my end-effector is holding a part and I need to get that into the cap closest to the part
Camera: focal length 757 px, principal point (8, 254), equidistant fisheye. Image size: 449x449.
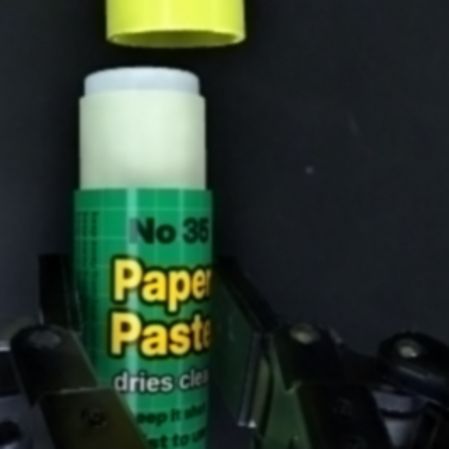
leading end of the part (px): (141, 77)
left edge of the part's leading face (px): (84, 78)
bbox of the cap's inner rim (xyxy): [113, 29, 238, 47]
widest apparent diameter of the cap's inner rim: 126 px
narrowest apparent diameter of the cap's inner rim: 17 px
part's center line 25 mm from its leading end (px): (143, 192)
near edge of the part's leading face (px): (139, 66)
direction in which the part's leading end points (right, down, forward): [0.00, -1.00, -0.05]
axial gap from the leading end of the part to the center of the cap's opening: 8.7 mm
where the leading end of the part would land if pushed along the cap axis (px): (140, 38)
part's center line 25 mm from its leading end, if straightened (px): (143, 192)
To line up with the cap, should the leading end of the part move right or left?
right
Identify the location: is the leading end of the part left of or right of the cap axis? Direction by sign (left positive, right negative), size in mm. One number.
7.7
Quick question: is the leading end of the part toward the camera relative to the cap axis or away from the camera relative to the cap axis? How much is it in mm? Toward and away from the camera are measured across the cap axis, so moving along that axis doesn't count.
Unclear from this view: probably between 12.0 mm toward and 0.0 mm. I'd look again from closer, or from another side.
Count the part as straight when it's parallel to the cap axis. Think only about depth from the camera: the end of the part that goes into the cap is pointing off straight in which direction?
Away from the camera
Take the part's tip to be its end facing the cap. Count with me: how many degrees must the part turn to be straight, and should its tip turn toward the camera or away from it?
5 degrees, toward the camera.
